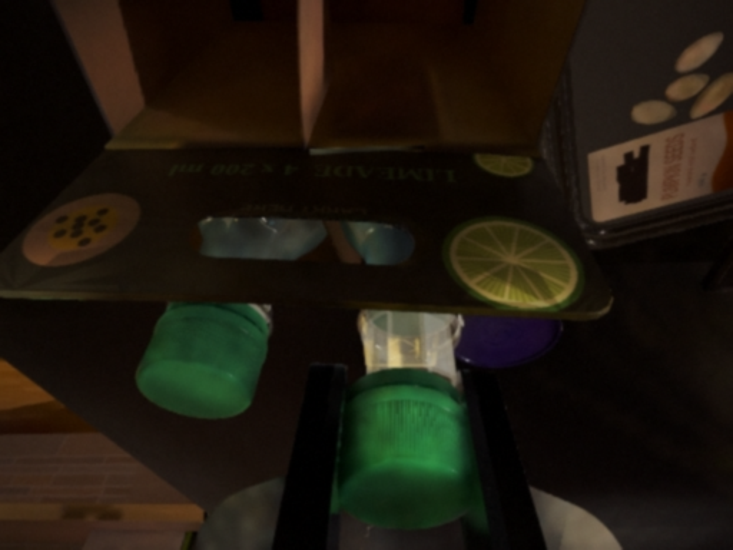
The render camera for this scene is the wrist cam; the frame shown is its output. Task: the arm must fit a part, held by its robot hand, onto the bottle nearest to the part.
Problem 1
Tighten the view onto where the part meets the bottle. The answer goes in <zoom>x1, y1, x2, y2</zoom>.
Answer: <zoom>260, 240, 550, 530</zoom>
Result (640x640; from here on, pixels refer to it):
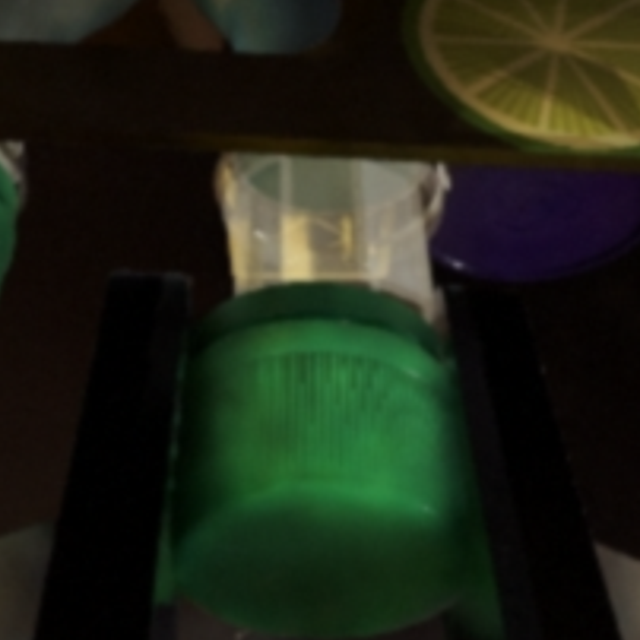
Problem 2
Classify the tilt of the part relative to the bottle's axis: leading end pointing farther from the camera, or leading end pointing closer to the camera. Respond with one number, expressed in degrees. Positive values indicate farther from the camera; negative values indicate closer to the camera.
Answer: 8
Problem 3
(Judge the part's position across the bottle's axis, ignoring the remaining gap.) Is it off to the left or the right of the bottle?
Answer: left
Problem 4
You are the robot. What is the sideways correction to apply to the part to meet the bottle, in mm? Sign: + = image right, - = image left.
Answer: +2.5 mm
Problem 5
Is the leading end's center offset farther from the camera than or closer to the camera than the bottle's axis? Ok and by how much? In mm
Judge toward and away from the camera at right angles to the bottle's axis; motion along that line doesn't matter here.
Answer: 1.8 mm closer
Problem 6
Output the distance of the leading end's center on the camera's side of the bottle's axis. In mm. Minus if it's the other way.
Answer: 1.8
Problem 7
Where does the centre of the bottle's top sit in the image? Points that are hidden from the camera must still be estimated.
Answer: x=336, y=329
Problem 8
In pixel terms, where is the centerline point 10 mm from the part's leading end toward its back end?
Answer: x=315, y=467
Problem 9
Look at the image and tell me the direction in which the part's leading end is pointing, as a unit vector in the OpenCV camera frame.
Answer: [0.04, -0.60, 0.80]
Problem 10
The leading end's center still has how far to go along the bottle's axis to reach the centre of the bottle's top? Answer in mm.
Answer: 5.0 mm
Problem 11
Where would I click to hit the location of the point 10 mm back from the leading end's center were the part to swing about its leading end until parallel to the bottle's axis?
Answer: x=314, y=475
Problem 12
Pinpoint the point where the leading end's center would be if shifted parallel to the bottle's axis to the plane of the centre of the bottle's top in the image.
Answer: x=311, y=320
